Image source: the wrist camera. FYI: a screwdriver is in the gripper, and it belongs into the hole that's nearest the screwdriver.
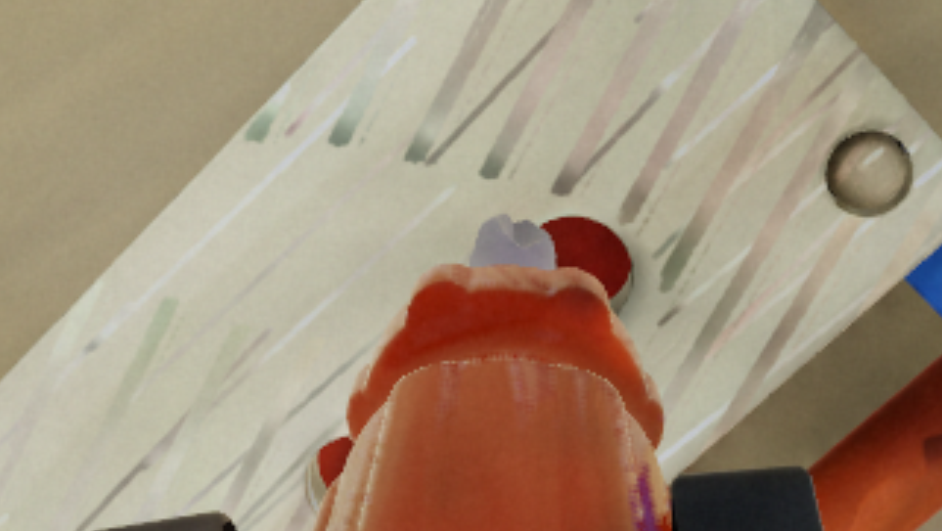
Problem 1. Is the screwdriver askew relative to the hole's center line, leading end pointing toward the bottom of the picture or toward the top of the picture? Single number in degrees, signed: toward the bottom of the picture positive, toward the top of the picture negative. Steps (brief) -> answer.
Leading end at (510, 233)
50 mm back along its center line: (508, 374)
If it were straight, that would be at (470, 365)
The difference has a component of 9.2 px toward the bottom of the picture
At about 10.86 px/mm, that's 9.2 / 10.86 = 0.8 mm
Its tail end leans asin(0.8 / 50) = 1° that way, so its leading end points toward the top of the picture
Final answer: -1
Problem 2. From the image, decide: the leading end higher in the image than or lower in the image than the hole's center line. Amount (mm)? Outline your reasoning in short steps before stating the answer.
Leading end at (510, 233), hole at (573, 274)
Gap along the axis ≈ 12.1 mm
Pushed straight in, it lands at (517, 211)
Its miss has a component of 62.9 px toward the top of the picture
Scale that way ≈ 7.86 px/mm
Offset = 62.9 / 7.86 = 8.0 mm
Final answer: 8.0 mm higher
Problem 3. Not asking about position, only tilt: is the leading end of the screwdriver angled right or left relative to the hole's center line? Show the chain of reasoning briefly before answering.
Leading end at (510, 233)
50 mm back along its center line: (508, 374)
If it were straight, that would be at (470, 365)
The difference has a component of 37.8 px right
At about 11.4 px/mm, that's 37.8 / 11.4 = 3.3 mm
Its tail end leans asin(3.3 / 50) = 4° that way, so its leading end points left
Final answer: left
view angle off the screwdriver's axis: 14°
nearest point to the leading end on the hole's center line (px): (569, 300)
